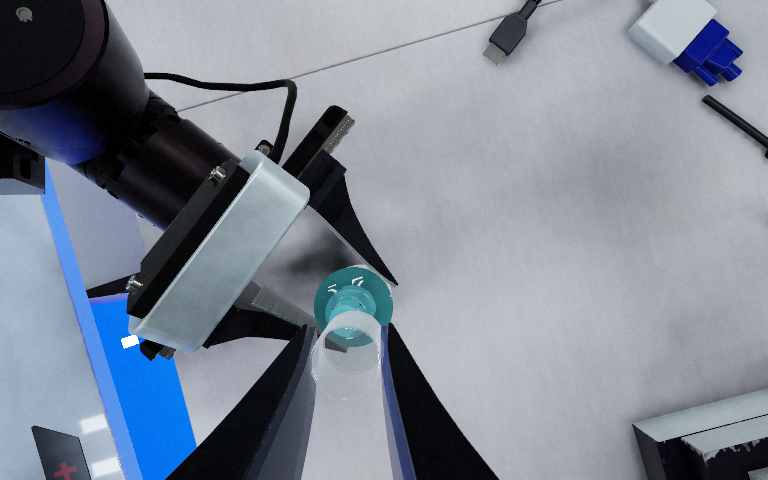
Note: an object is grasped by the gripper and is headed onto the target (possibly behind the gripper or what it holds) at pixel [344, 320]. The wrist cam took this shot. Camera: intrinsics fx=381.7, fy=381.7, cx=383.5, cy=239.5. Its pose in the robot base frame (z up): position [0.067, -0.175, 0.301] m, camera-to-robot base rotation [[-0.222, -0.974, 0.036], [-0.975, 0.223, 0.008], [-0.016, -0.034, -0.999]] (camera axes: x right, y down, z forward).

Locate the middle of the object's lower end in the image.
(353,342)
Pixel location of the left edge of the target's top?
(328,320)
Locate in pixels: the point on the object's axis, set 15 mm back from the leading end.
(349,353)
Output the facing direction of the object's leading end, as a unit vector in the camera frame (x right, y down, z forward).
[0.01, 0.05, 1.00]
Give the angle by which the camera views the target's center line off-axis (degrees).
12
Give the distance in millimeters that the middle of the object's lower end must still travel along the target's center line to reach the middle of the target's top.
Hard to tell when looking along the axis: about 40 to 59 mm. A look from the side would help.
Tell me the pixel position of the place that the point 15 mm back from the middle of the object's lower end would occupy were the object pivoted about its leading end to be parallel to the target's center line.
(349,354)
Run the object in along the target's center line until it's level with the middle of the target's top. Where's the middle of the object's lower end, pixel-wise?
(364,316)
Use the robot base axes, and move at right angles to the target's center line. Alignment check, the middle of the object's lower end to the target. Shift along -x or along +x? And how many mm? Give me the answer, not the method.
0.2 mm +x
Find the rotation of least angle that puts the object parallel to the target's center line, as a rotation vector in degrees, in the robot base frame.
[-1, -1, 0]
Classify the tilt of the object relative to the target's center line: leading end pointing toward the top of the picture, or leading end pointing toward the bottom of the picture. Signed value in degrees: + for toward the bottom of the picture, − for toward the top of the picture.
1
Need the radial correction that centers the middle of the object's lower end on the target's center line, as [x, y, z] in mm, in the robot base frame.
[0.2, 9.4, 0.0]
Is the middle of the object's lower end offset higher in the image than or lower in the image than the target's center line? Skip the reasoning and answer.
Higher
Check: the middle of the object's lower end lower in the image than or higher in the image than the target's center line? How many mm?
1.9 mm higher
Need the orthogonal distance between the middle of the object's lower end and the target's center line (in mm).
9.4
